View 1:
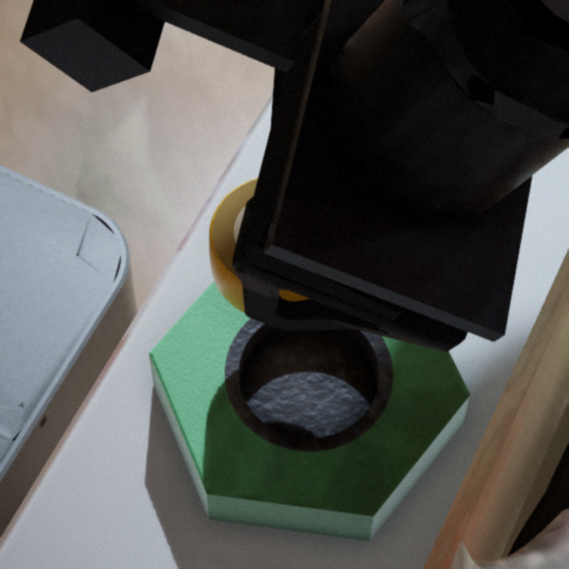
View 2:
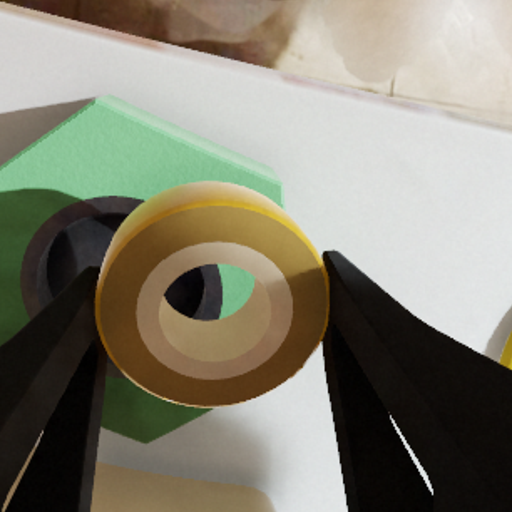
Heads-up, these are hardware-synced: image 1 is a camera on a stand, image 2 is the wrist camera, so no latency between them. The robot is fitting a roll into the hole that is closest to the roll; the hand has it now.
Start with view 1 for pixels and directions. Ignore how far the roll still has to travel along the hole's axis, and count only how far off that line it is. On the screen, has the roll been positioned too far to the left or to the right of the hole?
It has been positioned too far to the left.
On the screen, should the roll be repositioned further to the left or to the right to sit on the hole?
It should be repositioned further to the right.
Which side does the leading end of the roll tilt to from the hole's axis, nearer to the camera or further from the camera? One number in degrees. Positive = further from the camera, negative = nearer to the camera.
-3
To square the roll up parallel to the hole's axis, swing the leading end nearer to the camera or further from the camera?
further
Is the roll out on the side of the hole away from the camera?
Yes
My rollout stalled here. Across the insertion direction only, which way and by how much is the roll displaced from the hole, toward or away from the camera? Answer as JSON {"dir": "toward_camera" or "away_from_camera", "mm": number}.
{"dir": "away_from_camera", "mm": 25}
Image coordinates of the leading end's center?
(279, 263)
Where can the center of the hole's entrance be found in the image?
(308, 372)
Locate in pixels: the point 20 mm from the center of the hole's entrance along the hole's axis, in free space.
(310, 346)
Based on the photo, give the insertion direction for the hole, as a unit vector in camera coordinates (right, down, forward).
[-0.01, 0.46, 0.89]
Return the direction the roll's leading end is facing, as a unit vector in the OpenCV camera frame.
[-0.01, 0.51, 0.86]
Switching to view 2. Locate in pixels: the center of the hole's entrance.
(119, 293)
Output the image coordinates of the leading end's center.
(207, 278)
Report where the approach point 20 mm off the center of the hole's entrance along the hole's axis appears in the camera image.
(108, 326)
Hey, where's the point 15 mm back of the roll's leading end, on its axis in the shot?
(213, 306)
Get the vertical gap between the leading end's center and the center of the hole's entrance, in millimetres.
27 mm
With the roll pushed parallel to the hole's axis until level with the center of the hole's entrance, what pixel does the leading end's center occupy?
(205, 240)
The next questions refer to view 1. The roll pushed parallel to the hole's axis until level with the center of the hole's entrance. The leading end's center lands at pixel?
(278, 301)
